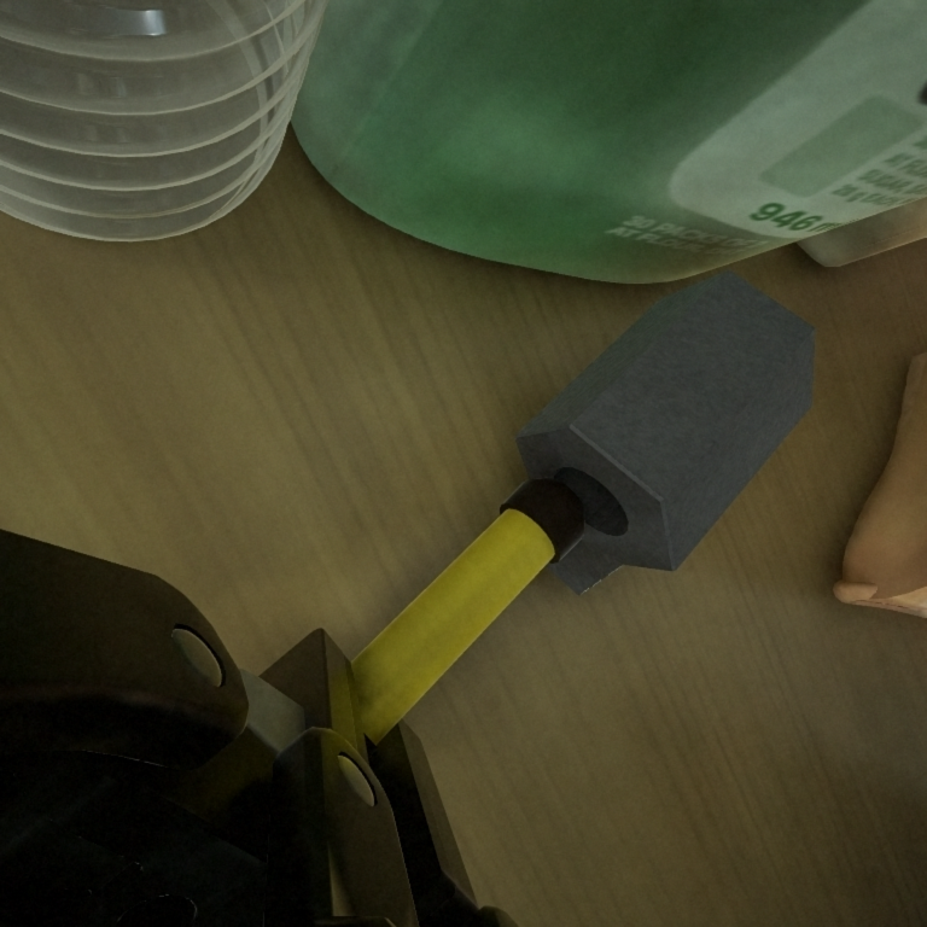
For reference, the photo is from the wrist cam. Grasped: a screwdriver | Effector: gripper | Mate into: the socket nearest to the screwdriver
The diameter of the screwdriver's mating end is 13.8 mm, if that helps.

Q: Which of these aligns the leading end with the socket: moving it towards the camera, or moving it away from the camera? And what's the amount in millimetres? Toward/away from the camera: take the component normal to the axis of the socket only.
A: towards, 4 mm
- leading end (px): (562, 499)
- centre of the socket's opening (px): (590, 502)
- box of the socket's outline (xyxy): [554, 467, 628, 535]
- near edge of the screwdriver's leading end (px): (573, 487)
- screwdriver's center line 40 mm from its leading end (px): (397, 668)
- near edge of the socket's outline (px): (605, 486)
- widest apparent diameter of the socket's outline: 93 px
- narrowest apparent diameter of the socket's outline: 40 px
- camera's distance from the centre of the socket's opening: 11.2 cm
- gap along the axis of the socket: 1 mm
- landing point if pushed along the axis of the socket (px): (567, 494)
